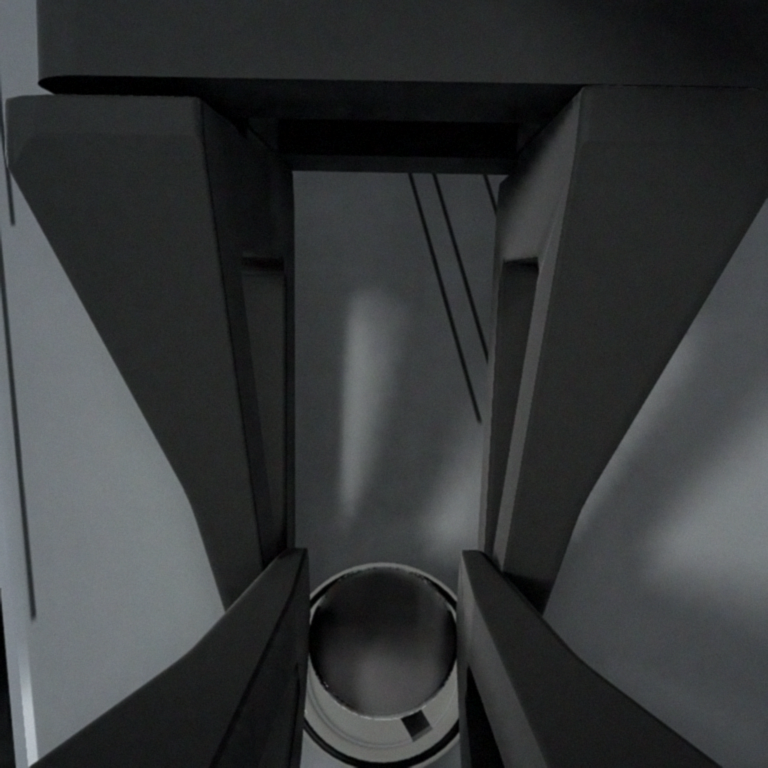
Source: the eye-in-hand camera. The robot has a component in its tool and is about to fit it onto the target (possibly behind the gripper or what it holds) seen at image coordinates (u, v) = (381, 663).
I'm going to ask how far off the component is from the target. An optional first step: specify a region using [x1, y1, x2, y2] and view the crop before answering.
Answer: [190, 398, 560, 768]
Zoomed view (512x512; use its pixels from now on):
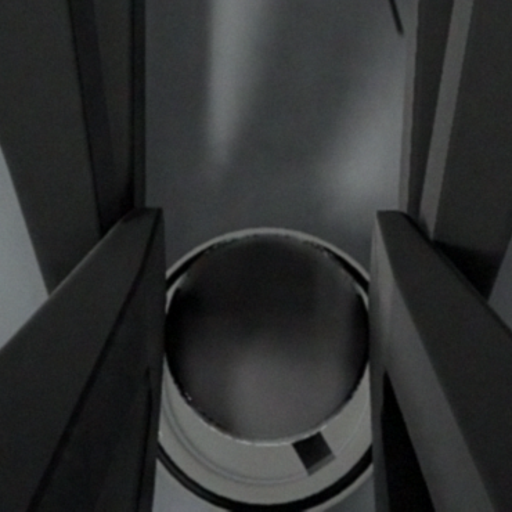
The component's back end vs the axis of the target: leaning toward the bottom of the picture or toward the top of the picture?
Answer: up
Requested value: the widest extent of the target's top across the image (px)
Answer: 265 px
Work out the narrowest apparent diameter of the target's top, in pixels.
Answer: 250 px
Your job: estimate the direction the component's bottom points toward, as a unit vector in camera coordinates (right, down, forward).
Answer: [-0.01, 0.41, 0.91]
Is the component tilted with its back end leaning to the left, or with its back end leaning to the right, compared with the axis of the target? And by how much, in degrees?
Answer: right, 1°
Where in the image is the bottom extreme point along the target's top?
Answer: (265, 505)
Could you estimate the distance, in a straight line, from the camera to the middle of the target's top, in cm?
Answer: 12.5 cm
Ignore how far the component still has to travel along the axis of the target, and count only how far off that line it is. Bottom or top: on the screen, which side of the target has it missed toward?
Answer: top
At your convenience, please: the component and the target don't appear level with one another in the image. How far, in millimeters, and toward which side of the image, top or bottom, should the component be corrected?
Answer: Toward the bottom, 3 mm
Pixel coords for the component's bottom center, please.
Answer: (267, 337)
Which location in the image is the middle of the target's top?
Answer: (265, 368)
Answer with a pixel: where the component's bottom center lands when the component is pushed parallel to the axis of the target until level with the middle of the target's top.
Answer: (267, 339)
